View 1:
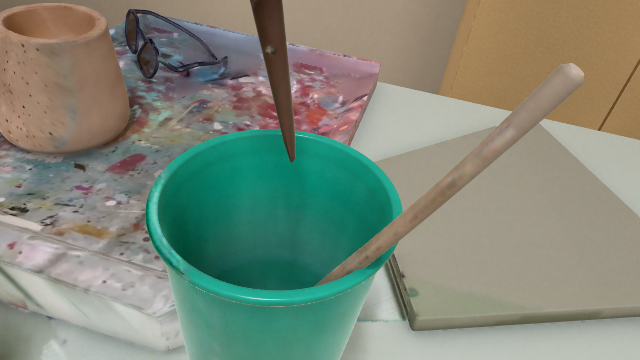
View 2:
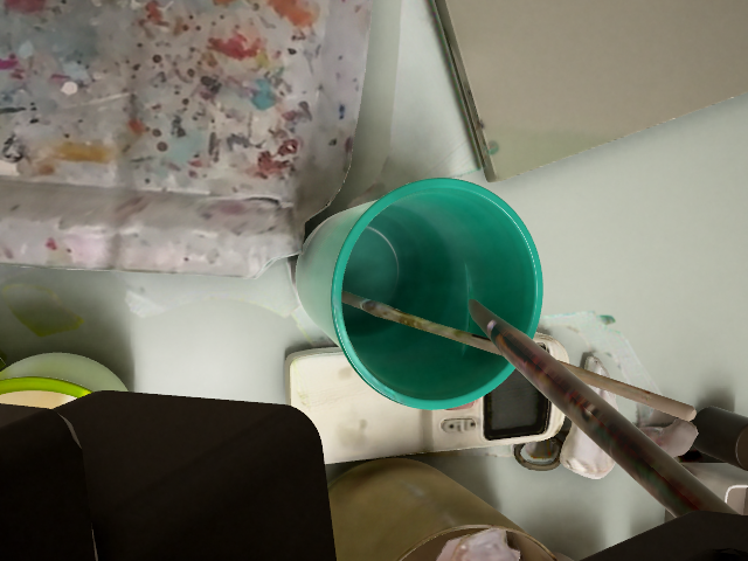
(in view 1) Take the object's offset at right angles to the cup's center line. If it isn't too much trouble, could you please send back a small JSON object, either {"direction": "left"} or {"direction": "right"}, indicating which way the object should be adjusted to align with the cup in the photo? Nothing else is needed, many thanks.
{"direction": "left"}
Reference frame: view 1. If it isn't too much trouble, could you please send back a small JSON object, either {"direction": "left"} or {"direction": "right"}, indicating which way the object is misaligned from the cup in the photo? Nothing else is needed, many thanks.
{"direction": "right"}
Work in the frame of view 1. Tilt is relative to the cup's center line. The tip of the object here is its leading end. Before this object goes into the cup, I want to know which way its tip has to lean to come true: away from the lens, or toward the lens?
Toward the lens
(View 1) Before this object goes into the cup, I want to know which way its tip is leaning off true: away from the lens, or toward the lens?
Away from the lens
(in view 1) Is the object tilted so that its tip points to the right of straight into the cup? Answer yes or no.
yes
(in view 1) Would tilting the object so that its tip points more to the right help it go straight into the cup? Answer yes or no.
no
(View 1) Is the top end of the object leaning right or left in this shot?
Left.
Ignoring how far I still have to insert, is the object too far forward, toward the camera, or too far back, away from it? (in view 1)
It's too far forward.
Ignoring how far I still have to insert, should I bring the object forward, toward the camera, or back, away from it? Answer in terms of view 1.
I should bring it back.
